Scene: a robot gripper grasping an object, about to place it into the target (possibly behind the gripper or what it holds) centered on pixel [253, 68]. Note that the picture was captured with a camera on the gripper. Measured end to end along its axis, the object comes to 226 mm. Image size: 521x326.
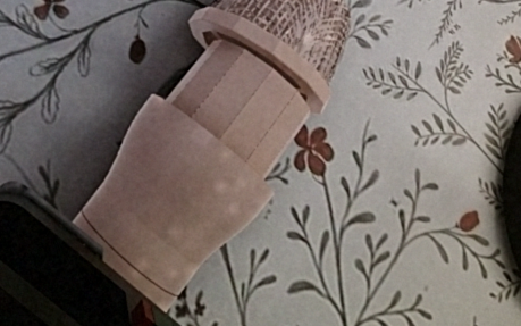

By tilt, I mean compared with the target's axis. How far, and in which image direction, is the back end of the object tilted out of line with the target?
4° to the left
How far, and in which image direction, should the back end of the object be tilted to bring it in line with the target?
4° to the right
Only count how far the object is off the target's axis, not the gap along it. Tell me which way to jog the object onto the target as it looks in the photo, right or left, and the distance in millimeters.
Left, 3.6 millimeters
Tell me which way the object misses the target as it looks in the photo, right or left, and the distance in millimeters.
Right, 3.6 millimeters
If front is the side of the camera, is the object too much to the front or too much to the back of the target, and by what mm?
Too much to the front, 5.0 mm.
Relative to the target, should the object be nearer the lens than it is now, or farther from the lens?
Farther
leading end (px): [260, 78]
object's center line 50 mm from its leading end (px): [156, 216]
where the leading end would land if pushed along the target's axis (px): [265, 71]
